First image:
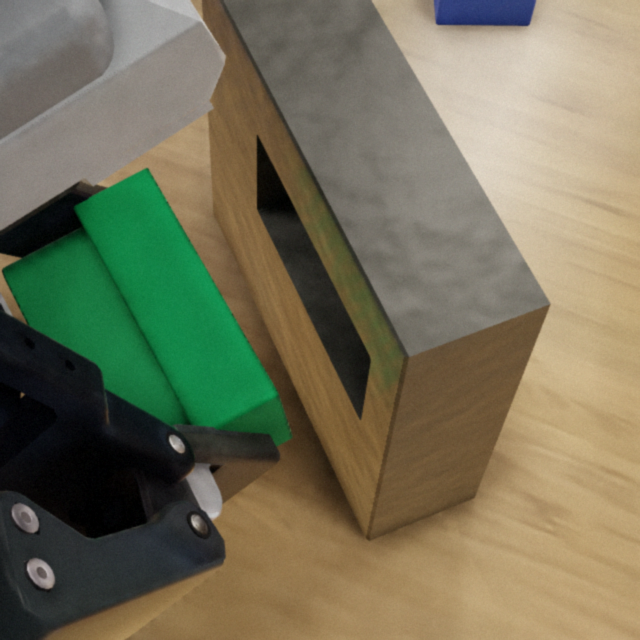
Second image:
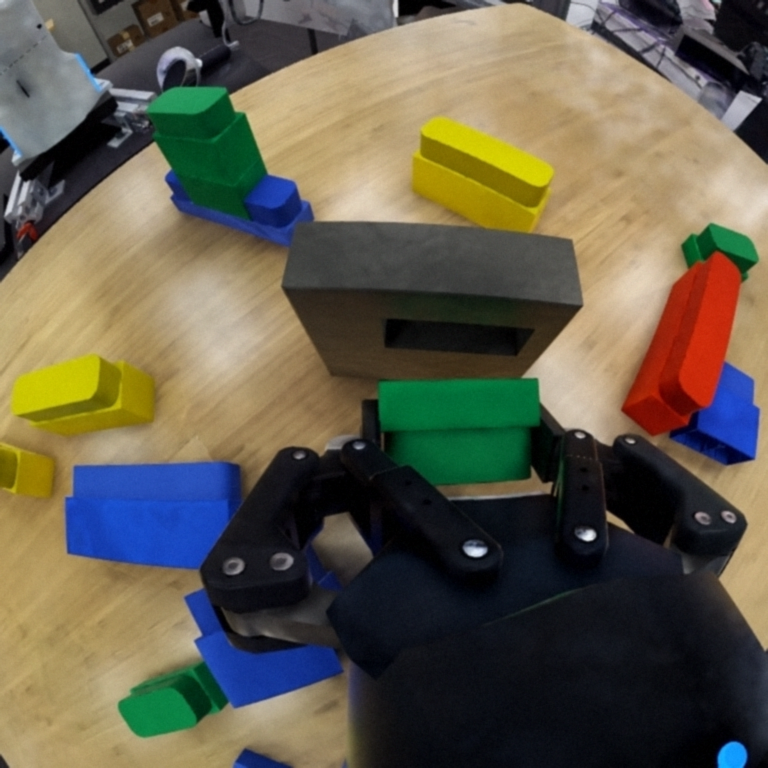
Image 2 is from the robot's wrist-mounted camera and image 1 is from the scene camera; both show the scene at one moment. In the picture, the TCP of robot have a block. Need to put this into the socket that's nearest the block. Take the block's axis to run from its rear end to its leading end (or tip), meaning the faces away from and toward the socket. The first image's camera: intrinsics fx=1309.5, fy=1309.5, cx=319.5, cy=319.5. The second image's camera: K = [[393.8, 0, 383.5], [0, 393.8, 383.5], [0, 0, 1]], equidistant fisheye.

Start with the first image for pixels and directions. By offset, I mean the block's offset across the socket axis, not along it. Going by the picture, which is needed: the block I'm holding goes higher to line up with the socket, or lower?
lower
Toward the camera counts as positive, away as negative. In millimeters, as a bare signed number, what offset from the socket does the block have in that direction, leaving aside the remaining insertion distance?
1.6
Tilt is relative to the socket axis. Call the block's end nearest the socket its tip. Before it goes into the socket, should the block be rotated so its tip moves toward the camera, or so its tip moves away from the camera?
It should be rotated so its tip moves away from the camera.
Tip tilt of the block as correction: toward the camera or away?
As correction, the tip should be tilted 5.8° away from the camera.
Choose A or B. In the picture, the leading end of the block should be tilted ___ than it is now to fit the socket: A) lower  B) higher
A
